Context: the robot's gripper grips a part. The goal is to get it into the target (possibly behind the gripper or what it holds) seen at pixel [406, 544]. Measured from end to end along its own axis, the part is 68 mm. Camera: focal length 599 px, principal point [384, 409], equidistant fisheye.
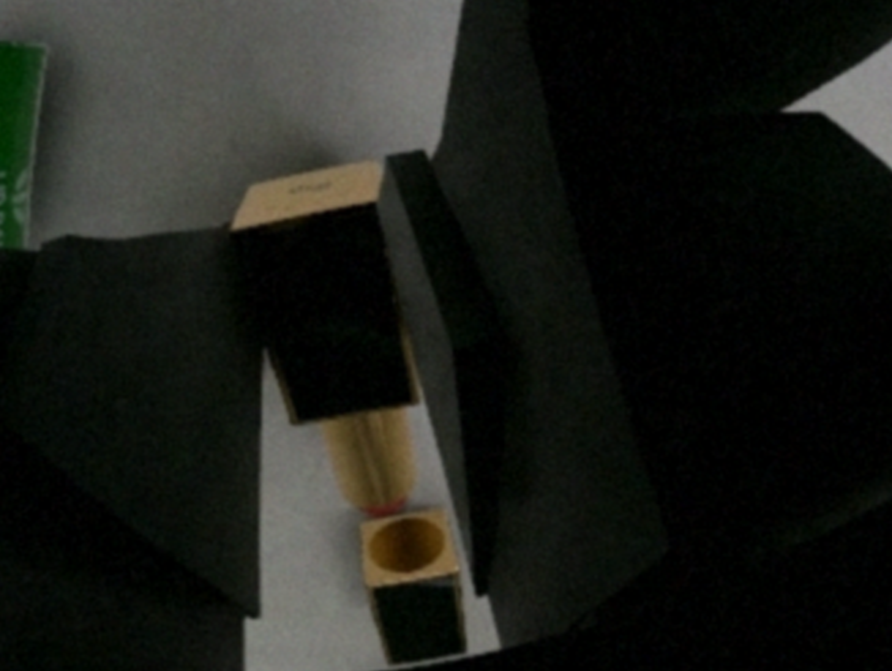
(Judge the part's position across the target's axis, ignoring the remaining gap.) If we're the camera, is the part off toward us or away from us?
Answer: toward us
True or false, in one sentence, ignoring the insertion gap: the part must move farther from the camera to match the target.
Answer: True, it must move farther from the camera.
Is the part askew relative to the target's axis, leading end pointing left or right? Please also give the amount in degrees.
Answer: 1 degree right
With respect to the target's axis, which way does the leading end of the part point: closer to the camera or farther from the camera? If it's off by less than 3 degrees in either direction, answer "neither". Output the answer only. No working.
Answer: Farther
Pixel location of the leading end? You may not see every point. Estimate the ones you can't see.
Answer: [381, 494]
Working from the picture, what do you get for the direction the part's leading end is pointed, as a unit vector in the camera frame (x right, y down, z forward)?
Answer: [0.16, 0.77, 0.61]
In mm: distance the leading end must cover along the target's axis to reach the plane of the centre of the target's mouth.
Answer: 22.8 mm
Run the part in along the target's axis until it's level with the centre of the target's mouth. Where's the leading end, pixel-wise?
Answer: [396, 565]
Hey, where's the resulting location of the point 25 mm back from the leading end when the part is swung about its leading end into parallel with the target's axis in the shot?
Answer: [361, 397]
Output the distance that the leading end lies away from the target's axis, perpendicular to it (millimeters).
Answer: 7.2
